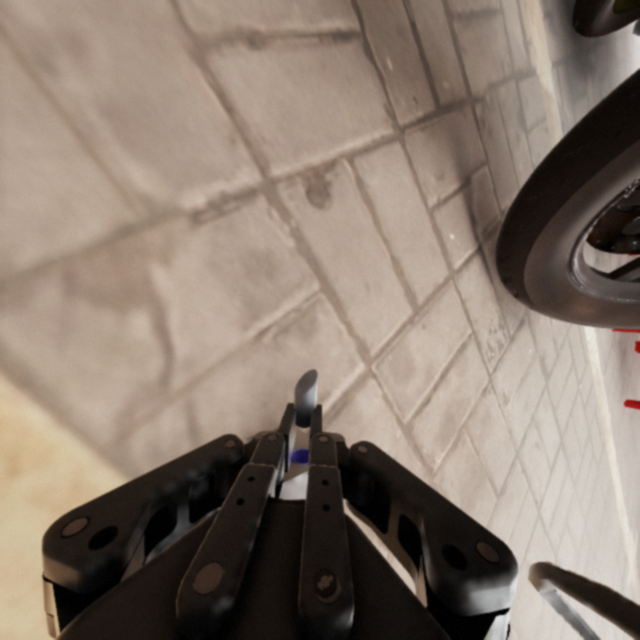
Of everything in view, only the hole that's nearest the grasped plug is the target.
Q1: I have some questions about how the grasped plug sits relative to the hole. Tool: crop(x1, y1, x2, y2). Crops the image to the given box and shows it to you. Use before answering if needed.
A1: crop(230, 340, 380, 490)
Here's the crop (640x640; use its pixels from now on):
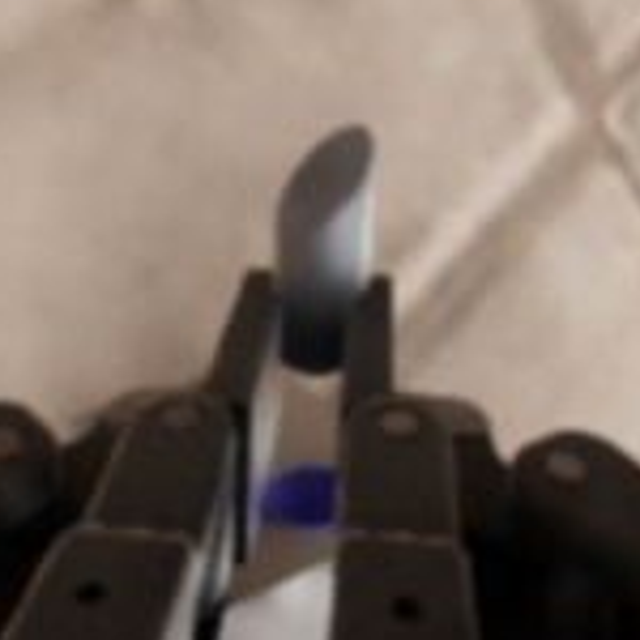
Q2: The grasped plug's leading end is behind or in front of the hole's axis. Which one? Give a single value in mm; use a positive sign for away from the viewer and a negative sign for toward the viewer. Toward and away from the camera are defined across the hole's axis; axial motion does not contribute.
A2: -2
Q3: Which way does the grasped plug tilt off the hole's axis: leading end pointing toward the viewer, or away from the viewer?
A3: Away
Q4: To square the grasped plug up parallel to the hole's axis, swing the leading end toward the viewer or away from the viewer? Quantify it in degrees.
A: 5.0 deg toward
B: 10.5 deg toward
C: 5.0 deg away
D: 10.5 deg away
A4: B
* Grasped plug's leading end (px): [316, 354]
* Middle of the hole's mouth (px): [312, 496]
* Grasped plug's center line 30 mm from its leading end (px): [324, 176]
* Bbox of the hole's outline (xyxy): [264, 468, 361, 526]
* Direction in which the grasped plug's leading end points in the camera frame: [-0.05, 0.99, 0.16]
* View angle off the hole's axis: 59.1 deg
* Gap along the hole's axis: 23 mm
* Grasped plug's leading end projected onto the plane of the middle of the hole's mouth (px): [309, 502]
